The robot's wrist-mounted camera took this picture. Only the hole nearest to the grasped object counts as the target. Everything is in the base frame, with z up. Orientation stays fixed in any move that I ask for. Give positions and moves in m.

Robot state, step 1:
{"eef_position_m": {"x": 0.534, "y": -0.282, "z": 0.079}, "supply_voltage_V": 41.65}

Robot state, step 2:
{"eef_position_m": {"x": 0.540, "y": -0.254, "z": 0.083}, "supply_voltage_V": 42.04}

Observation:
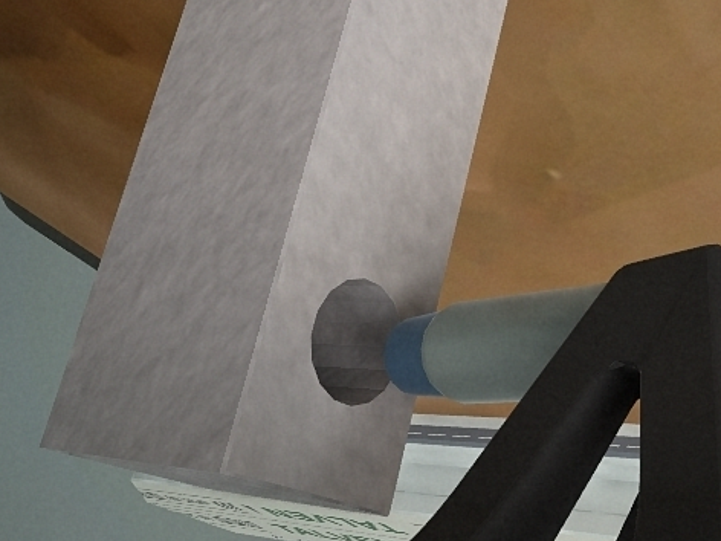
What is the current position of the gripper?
{"x": 0.540, "y": -0.254, "z": 0.083}
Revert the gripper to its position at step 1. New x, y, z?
{"x": 0.534, "y": -0.282, "z": 0.079}
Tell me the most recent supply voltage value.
42.04 V
